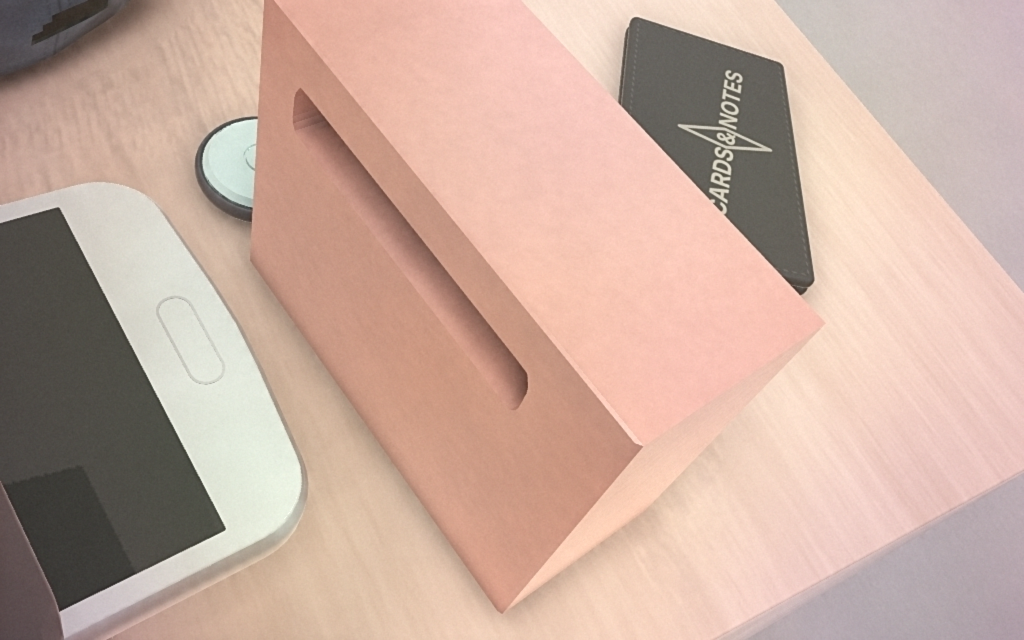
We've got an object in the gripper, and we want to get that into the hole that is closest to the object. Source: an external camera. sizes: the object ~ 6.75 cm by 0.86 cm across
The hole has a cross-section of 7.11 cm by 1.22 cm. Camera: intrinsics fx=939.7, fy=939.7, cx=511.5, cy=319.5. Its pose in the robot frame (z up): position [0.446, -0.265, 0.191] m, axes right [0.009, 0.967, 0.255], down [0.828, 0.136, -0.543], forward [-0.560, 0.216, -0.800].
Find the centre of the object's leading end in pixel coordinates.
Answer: [242, 332]
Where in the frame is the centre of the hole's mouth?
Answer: [400, 242]
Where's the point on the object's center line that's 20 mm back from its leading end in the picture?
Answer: [116, 380]
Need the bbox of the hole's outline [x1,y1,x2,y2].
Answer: [292, 90, 526, 410]
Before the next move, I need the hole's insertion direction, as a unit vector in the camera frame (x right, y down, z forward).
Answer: [0.76, -0.40, 0.51]
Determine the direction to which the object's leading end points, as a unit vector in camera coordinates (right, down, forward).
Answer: [0.79, -0.35, 0.51]
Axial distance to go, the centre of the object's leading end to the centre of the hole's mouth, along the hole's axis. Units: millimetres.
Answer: 31.1 mm
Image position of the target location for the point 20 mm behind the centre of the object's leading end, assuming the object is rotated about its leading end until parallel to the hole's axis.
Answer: [119, 387]
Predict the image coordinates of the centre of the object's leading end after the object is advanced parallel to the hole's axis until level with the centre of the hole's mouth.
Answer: [402, 261]
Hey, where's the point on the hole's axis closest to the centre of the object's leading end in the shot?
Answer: [237, 312]
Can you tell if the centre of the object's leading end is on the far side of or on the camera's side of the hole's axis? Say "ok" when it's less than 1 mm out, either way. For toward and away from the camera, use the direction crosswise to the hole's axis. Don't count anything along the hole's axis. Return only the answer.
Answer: far side
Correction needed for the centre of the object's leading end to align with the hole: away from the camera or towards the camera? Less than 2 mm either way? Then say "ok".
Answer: towards
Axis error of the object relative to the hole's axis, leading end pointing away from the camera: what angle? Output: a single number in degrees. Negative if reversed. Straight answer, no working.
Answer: -0.7
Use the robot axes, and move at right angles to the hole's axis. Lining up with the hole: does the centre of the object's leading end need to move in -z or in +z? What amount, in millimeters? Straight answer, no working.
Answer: 3.8 mm +z
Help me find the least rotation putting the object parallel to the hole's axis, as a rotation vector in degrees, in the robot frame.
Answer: [1, 1, 3]
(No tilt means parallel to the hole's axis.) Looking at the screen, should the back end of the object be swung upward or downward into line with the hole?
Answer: downward
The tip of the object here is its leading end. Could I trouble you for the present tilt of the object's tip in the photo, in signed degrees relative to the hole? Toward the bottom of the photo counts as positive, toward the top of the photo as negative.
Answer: +3.2°
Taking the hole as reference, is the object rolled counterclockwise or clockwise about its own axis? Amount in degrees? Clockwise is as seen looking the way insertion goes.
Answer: 4.3 degrees clockwise
